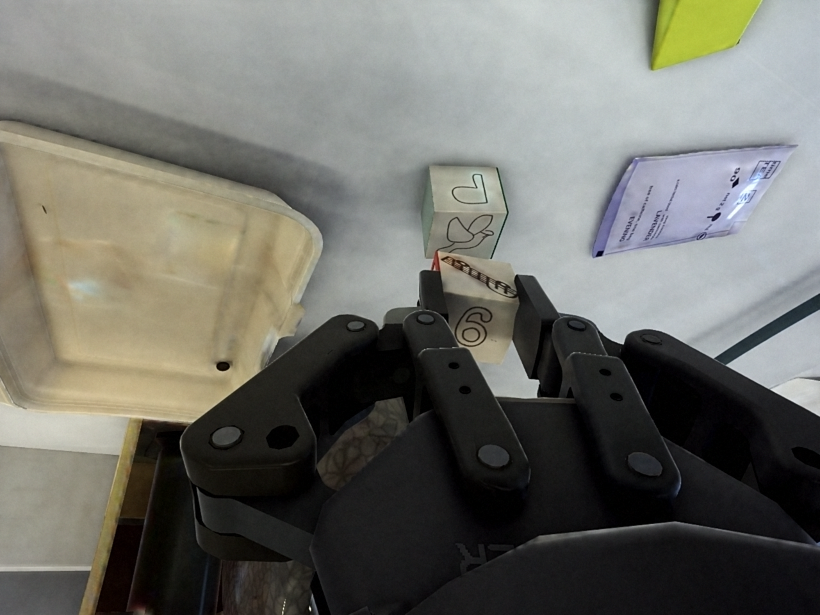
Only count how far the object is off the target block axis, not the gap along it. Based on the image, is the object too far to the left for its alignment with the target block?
Yes
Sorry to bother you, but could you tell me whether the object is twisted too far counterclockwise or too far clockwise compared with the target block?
Clockwise
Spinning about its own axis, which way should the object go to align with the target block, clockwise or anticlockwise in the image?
It should go anticlockwise.
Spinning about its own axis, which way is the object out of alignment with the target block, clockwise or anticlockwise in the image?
It's out clockwise.
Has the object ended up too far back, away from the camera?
Yes
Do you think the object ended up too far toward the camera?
No
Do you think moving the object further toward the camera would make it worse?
No
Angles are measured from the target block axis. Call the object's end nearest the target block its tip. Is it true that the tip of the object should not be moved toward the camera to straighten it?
No
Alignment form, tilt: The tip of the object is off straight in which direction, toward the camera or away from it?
The tip is off straight by 20° away from the camera.
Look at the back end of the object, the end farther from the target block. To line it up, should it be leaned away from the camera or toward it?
Away
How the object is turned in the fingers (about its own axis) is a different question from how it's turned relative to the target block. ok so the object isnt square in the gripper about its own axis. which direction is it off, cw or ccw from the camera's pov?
cw
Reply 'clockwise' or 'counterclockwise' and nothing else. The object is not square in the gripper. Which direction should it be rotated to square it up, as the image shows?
counterclockwise
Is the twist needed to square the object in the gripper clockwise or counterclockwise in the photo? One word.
counterclockwise
